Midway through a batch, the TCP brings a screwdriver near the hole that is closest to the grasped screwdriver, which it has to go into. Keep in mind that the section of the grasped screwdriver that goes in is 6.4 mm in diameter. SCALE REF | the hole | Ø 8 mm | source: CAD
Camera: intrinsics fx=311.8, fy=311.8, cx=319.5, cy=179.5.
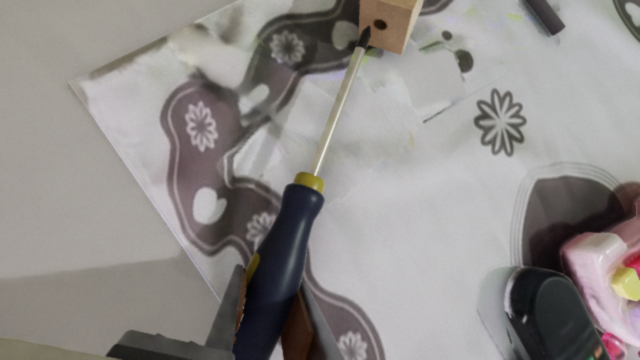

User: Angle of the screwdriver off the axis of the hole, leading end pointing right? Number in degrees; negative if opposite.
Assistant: -3

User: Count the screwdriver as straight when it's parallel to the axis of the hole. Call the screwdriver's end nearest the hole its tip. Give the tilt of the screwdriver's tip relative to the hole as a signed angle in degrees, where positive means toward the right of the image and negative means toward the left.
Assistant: -3°

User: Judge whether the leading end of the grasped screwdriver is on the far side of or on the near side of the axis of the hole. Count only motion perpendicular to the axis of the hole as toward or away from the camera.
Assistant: Near side

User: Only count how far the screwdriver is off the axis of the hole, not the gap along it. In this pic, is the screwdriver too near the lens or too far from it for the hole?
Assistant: Too near

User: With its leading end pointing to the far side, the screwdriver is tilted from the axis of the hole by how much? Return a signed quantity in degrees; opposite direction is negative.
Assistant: 1

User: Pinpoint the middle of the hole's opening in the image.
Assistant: (380, 24)

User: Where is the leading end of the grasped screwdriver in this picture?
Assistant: (369, 26)

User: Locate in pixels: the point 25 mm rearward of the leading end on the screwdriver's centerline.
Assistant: (355, 61)

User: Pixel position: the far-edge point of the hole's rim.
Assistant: (378, 28)

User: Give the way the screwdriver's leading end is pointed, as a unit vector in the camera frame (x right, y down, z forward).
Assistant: [0.35, -0.92, 0.19]

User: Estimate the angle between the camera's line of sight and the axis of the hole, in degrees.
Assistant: 52

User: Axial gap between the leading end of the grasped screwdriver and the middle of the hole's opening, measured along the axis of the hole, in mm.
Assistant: 6.4 mm

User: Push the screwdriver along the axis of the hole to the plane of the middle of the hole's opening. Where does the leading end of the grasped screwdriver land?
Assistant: (372, 17)
